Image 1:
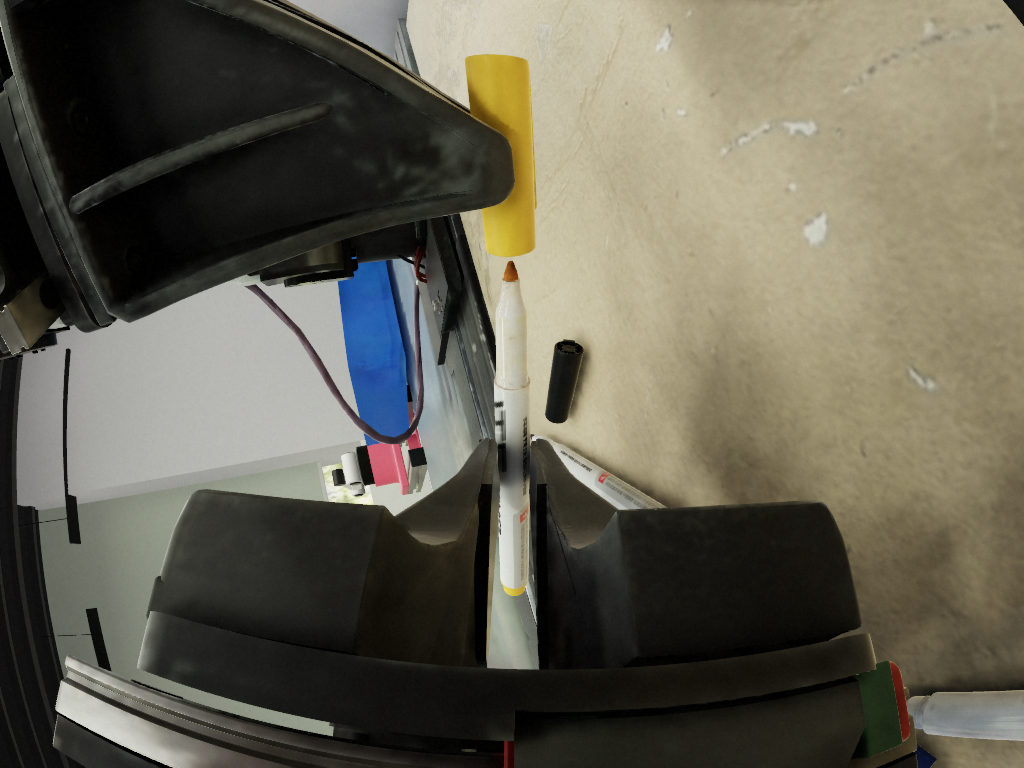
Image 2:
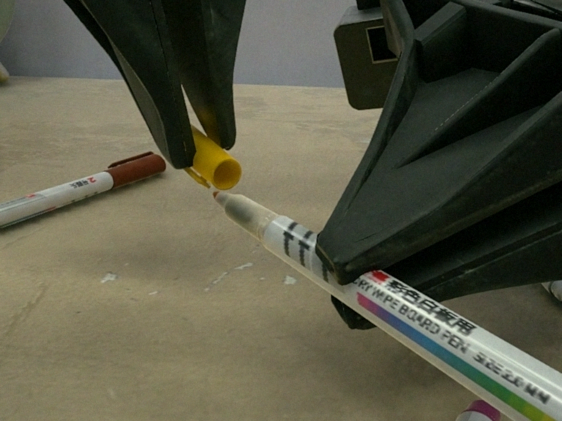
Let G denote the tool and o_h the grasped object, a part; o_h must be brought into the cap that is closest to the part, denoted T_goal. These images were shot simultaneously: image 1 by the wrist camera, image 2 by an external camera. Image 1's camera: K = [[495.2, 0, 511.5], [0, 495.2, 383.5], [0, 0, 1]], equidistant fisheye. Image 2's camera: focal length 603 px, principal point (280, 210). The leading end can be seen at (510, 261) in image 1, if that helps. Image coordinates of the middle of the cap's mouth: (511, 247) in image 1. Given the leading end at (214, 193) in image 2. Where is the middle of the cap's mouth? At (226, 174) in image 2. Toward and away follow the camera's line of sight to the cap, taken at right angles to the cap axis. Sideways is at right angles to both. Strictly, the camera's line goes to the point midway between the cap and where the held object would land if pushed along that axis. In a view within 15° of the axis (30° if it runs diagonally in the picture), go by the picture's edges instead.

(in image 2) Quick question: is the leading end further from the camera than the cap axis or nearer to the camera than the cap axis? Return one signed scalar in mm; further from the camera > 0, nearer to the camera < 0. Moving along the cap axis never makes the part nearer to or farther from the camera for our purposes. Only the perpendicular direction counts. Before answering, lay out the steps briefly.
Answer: Image 2: leading end at (214, 193), cap at (226, 174)
Image 1: leading end at (510, 261), cap at (511, 247)
Let g be the gap along the axis, d the offset away from image 2's camera, and s the offset downward in image 2
s ≈ 6.9 mm
In image 2 it looks 0.7 mm out along the axis: 0.58 g + 0.82 d - 0.03 s = 0.7
In image 1 it looks 3.4 mm out along the axis: 0.92 g + 0.18 d - 0.34 s = 3.4
Solving: g = 7.0 mm, d = -3.8 mm
Answer: -3.8
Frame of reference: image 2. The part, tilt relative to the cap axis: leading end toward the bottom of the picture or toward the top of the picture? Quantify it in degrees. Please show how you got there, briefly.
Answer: Leading end at (214, 193)
50 mm back along its center line: (315, 257)
If it were straight, that would be at (303, 276)
The difference has a component of 22.3 px toward the top of the picture
At about 4.16 px/mm, that's 22.3 / 4.16 = 5.4 mm
Its tail end leans asin(5.4 / 50) = 6° that way, so its leading end points toward the bottom of the picture
Answer: 6 degrees down
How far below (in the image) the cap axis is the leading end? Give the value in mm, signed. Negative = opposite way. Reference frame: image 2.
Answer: 6.9
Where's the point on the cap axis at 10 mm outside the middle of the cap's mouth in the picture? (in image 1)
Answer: (514, 287)
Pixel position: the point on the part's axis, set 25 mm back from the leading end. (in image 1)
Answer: (511, 352)
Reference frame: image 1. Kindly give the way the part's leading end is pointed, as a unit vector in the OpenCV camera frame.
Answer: [-0.01, -0.83, -0.55]
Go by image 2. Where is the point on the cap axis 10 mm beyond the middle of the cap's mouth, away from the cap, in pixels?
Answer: (241, 187)
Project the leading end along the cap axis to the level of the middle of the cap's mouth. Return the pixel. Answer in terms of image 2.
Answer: (204, 184)
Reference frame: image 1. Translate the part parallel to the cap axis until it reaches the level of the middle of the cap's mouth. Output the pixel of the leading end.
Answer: (508, 234)
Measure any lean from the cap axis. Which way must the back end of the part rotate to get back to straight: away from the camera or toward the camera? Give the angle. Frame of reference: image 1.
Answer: Away from the camera, 5°
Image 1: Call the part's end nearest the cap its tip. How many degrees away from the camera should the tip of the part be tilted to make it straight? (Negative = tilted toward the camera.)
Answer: -5°
